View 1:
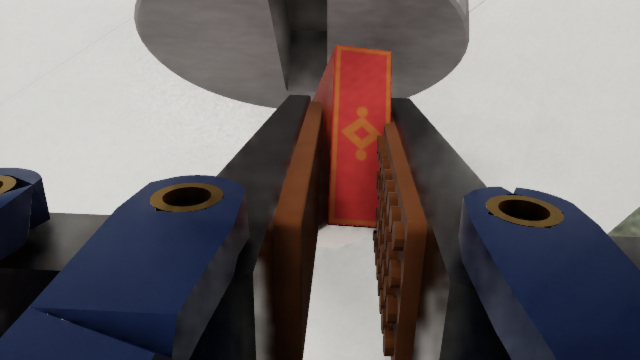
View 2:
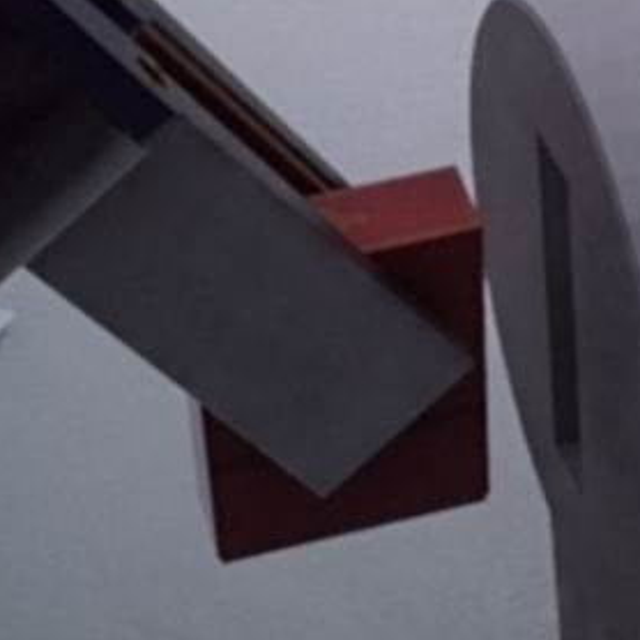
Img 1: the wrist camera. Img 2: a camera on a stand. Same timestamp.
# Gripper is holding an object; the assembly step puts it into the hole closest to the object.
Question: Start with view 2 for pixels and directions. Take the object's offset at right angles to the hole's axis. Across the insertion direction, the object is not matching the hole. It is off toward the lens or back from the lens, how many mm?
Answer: Toward the lens, 11.1 mm.
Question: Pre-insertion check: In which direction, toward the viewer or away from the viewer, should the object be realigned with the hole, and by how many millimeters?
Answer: Away from the viewer, 11.1 mm
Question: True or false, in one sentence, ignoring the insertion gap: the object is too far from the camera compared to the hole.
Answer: False, it is not too far from the camera.
